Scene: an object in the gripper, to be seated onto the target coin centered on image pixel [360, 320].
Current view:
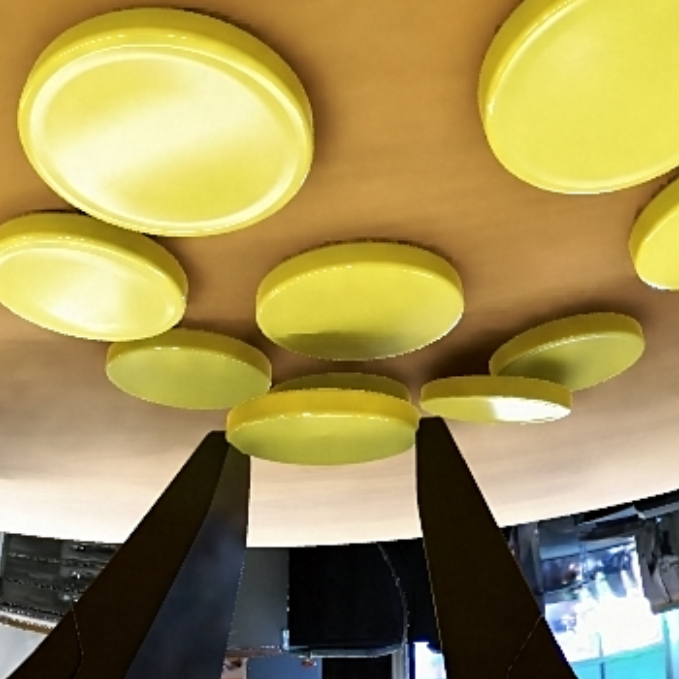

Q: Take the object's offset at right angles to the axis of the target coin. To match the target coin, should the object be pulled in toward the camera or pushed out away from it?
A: Pulled in
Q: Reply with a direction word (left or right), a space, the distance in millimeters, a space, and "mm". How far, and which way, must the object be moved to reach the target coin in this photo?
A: right 5.6 mm
